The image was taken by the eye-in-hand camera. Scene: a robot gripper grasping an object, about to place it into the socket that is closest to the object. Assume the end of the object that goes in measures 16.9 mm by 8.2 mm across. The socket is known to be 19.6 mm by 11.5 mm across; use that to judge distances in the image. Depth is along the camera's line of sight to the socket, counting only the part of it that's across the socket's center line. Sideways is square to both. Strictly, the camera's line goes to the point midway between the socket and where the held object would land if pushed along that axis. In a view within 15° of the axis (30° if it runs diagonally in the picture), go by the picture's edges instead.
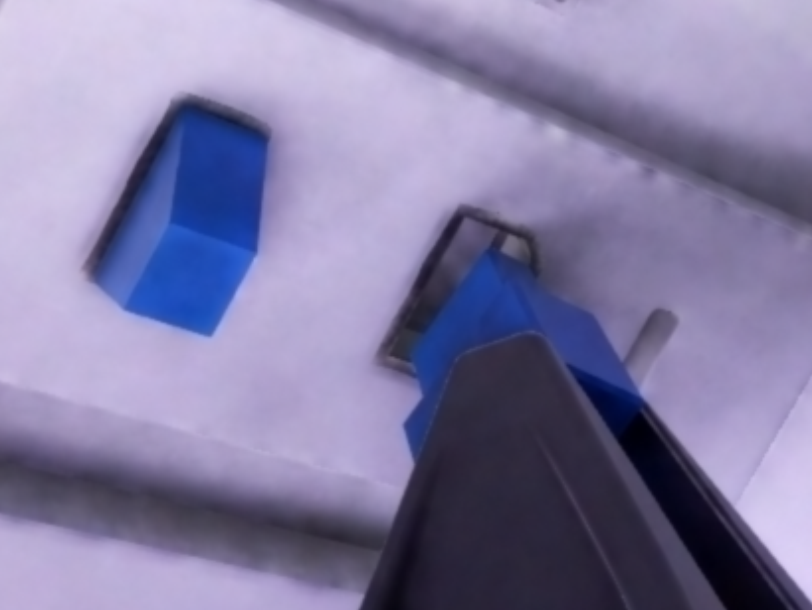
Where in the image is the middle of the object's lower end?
(474, 314)

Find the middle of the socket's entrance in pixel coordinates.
(466, 300)

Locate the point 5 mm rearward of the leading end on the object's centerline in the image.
(485, 339)

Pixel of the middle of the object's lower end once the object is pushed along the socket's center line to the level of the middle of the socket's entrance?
(467, 300)

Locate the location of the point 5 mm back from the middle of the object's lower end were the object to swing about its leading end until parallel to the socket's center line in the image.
(487, 337)

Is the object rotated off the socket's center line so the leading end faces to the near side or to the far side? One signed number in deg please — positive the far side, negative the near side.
-1

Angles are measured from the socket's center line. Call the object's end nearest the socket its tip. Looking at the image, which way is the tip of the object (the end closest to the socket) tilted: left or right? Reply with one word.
right

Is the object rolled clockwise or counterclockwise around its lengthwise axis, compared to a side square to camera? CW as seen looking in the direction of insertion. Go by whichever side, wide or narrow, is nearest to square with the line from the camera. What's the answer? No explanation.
Counterclockwise

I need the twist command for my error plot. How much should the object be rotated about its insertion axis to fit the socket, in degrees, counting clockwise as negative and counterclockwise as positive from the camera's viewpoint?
5°

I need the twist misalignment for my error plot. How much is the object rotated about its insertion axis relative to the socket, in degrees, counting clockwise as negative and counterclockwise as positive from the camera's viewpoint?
-5°
